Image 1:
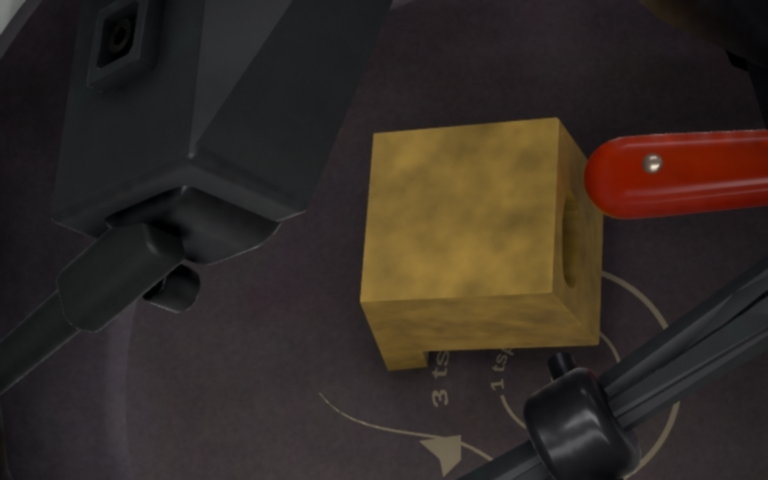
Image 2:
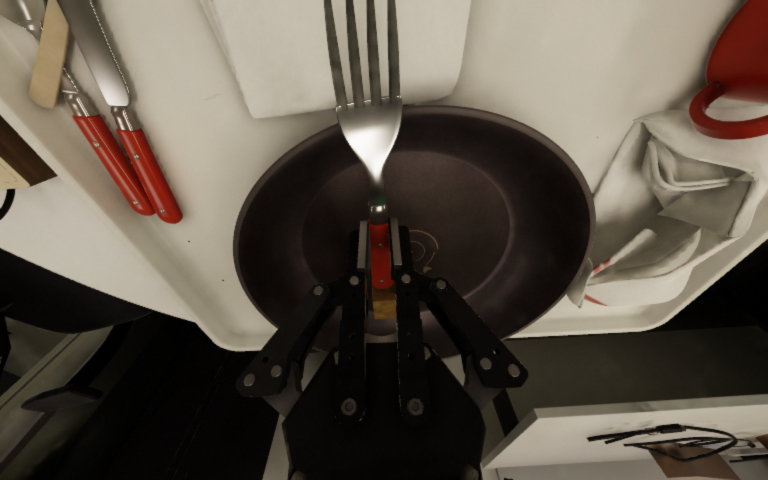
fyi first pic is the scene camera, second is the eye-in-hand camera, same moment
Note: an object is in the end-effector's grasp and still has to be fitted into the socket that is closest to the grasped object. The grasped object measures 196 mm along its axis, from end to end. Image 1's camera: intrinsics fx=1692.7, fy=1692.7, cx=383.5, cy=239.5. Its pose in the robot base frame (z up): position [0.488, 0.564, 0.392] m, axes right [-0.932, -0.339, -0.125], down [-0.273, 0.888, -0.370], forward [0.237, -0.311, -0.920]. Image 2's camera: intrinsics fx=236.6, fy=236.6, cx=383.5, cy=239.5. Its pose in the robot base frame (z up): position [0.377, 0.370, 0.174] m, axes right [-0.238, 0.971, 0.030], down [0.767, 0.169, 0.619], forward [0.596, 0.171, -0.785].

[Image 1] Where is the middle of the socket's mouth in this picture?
(570, 238)
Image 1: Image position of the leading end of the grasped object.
(584, 181)
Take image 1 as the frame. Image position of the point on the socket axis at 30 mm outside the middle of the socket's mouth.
(700, 231)
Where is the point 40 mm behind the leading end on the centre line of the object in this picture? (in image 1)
(759, 167)
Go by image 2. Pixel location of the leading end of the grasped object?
(383, 286)
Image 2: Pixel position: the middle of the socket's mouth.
(398, 286)
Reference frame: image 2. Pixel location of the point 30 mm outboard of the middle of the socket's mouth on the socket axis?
(399, 270)
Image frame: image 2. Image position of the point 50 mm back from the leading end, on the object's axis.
(380, 254)
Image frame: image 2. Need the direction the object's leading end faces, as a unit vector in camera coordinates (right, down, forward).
[0.03, 0.63, 0.77]
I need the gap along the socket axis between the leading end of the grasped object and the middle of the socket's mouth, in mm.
2.7 mm
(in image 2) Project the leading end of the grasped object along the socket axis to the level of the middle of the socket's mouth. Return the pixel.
(383, 287)
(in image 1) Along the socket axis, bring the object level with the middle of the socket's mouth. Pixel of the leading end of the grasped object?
(573, 181)
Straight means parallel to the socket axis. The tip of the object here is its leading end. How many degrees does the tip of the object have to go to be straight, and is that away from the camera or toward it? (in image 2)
2°, away from the camera
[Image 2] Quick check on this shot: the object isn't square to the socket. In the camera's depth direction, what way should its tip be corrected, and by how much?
Away from the camera, 2°
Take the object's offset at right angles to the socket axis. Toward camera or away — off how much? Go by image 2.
1.1 mm toward the camera.
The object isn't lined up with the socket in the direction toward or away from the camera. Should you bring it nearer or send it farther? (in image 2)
Farther
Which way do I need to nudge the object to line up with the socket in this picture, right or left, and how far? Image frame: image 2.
Right, 14.3 mm
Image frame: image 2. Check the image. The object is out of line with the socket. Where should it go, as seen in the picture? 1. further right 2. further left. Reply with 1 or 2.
1
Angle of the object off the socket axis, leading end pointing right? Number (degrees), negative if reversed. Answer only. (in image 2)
1
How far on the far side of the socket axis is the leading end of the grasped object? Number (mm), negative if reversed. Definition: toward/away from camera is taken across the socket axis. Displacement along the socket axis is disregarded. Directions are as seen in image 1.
5.7
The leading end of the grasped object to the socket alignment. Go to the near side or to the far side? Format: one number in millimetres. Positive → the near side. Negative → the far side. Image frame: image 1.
5.7
